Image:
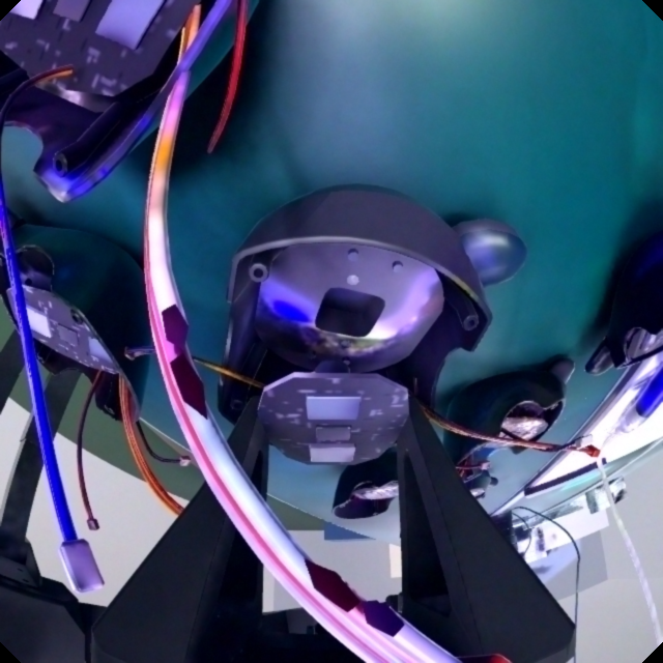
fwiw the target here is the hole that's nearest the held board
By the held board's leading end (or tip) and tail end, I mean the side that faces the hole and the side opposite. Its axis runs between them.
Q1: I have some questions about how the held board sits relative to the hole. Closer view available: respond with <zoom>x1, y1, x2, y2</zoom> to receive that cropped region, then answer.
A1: <zoom>240, 250, 450, 460</zoom>
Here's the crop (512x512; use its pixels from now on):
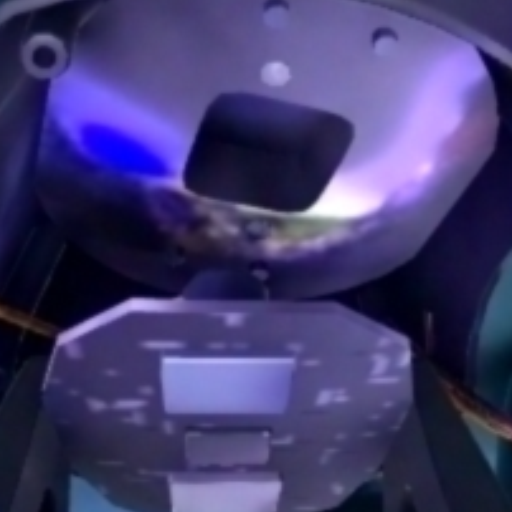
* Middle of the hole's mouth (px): (266, 157)
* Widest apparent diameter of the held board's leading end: 84 px
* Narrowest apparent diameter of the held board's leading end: 47 px
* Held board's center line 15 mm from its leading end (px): (226, 381)
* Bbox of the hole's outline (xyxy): [174, 84, 365, 218]
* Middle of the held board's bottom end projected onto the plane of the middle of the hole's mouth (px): (225, 217)
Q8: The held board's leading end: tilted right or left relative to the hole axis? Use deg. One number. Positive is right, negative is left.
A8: -0.1
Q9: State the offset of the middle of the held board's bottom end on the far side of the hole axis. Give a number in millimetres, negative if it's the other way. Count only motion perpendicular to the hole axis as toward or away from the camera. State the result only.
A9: 13
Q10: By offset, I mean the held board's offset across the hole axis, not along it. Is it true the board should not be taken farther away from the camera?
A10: Yes
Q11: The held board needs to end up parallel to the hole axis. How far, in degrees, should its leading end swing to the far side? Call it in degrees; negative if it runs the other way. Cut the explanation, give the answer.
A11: 0.9
